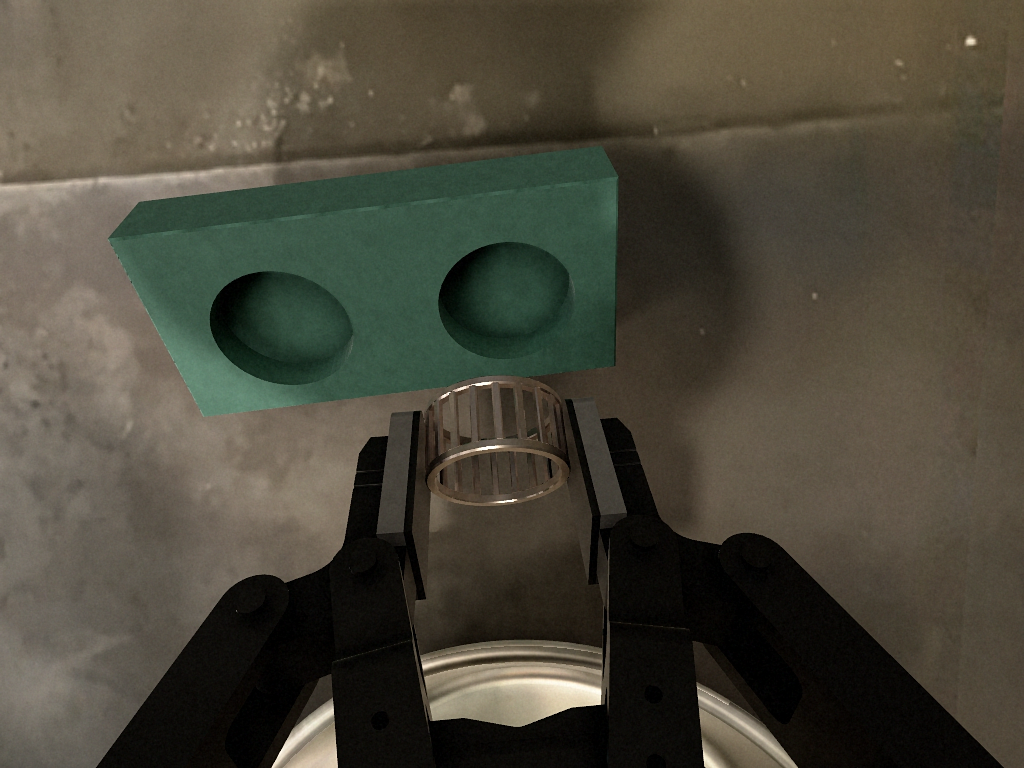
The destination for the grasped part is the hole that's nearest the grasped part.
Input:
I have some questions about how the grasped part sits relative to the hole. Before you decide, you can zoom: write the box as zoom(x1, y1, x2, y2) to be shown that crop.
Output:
zoom(280, 160, 680, 560)
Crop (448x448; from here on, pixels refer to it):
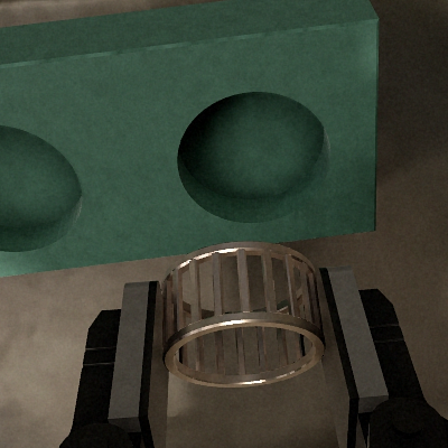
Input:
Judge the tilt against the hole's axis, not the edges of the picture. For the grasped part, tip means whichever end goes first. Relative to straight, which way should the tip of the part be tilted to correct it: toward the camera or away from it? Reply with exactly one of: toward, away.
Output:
away
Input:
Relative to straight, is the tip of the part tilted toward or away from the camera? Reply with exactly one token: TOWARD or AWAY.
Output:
TOWARD
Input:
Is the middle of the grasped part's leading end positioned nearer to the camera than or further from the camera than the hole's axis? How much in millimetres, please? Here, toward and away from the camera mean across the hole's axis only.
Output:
6.9 mm further
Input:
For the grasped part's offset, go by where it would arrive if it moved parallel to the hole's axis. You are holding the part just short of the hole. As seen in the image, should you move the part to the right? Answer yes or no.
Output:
Yes
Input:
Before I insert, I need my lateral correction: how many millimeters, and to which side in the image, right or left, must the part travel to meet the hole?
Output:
6.8 mm, right
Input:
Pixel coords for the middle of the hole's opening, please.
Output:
(254, 161)
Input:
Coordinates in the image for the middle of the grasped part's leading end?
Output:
(238, 281)
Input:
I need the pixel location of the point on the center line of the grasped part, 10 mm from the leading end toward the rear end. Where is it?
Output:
(242, 322)
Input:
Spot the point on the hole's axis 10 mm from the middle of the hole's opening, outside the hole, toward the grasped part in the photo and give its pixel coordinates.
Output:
(257, 184)
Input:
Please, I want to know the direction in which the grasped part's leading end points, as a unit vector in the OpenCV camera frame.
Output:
[-0.08, -0.85, 0.52]
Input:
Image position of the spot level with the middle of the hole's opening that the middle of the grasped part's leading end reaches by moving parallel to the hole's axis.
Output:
(230, 187)
